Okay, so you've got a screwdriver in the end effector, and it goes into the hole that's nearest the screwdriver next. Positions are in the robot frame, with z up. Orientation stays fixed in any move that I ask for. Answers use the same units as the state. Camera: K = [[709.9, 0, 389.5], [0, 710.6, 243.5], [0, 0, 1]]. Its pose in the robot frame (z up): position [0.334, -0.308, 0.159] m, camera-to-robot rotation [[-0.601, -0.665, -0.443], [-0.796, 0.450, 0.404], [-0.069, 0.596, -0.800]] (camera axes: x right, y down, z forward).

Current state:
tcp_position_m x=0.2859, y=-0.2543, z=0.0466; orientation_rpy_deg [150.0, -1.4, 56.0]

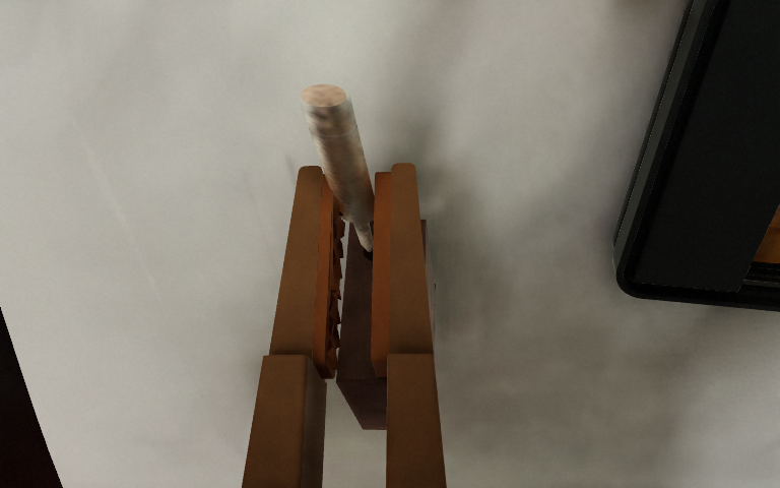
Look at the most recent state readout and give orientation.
[150.0, -1.4, 56.0]

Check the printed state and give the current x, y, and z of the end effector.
x=0.2859, y=-0.2543, z=0.0466

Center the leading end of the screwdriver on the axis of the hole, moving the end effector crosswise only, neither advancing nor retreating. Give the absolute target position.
x=0.2868, y=-0.2560, z=0.0431
